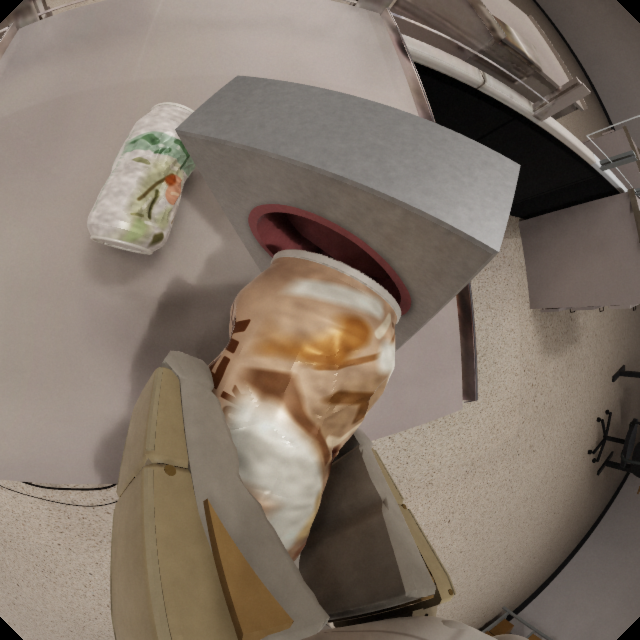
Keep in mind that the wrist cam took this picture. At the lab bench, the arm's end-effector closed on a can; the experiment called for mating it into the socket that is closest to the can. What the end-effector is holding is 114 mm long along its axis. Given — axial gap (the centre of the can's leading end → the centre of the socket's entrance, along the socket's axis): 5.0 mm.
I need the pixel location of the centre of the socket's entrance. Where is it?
[325, 267]
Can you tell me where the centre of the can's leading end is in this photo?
[336, 288]
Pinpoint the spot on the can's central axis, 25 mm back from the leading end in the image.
[308, 345]
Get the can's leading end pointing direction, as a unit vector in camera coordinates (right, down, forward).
[0.42, -0.88, 0.19]
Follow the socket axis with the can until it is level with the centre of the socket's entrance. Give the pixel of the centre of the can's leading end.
[342, 278]
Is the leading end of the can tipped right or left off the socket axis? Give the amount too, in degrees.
5° left
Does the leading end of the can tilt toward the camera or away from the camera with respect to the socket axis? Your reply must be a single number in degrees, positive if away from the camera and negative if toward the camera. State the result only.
1
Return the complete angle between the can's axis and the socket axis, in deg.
5
